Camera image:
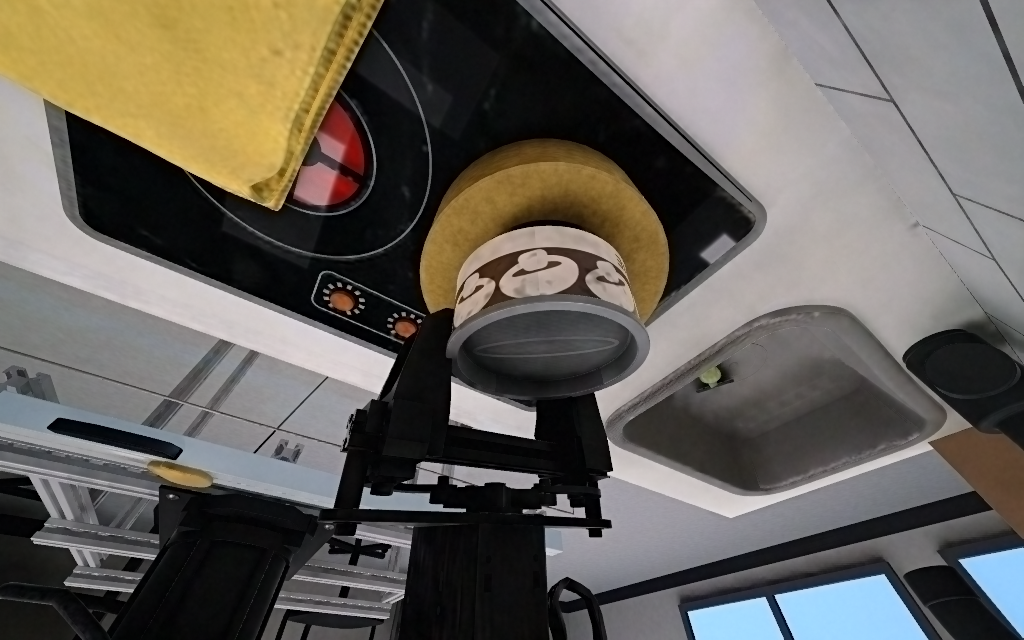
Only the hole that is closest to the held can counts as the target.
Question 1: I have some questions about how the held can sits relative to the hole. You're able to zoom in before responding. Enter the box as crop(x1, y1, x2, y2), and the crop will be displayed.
crop(370, 100, 720, 450)
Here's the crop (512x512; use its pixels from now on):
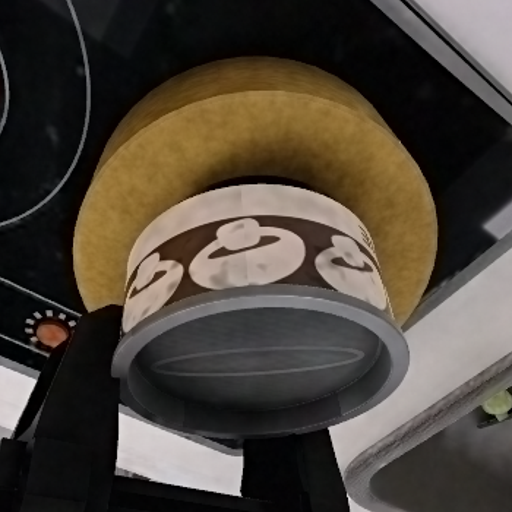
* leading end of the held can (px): (249, 279)
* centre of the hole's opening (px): (252, 279)
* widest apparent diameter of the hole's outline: 223 px
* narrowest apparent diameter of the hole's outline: 180 px
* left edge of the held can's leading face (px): (131, 291)
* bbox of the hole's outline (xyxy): [143, 175, 364, 357]
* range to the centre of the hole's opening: 14.9 cm
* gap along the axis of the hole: 13.8 mm
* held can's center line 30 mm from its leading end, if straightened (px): (258, 361)
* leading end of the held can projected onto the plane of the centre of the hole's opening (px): (246, 250)
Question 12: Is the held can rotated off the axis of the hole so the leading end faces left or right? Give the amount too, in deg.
right, 1°
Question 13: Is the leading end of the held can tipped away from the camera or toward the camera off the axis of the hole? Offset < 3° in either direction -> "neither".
toward
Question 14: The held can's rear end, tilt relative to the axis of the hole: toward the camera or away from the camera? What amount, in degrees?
away, 14°
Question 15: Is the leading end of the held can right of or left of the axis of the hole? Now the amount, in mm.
left, 1.0 mm
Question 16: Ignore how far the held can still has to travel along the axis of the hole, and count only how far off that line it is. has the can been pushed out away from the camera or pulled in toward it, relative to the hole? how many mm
pulled in toward the camera, 10.2 mm
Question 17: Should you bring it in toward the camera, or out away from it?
Out away from it
